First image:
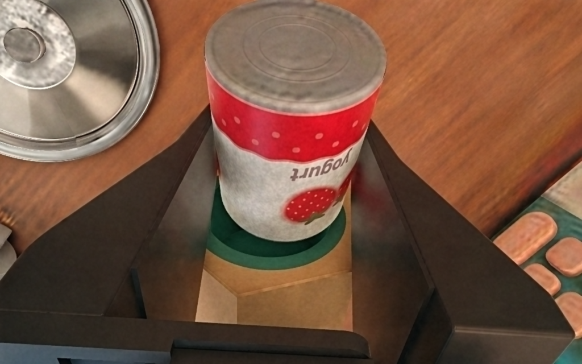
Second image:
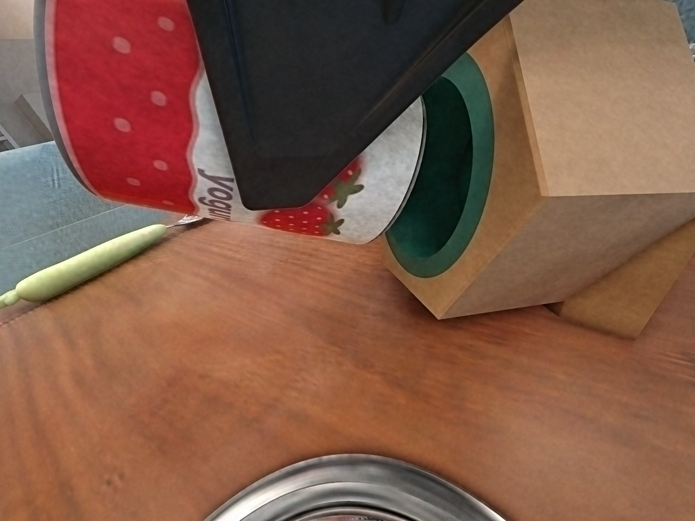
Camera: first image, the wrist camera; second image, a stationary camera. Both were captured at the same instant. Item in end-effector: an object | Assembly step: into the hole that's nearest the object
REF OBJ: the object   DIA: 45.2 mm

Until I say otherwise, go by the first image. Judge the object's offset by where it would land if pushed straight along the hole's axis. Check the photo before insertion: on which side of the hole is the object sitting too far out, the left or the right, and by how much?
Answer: The right, 4.6 mm
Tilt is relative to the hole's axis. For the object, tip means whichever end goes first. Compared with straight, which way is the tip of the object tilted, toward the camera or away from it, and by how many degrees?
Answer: Away from the camera, 16°
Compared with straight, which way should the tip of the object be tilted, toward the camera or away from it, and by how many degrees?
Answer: Toward the camera, 16°
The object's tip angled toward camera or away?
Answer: away
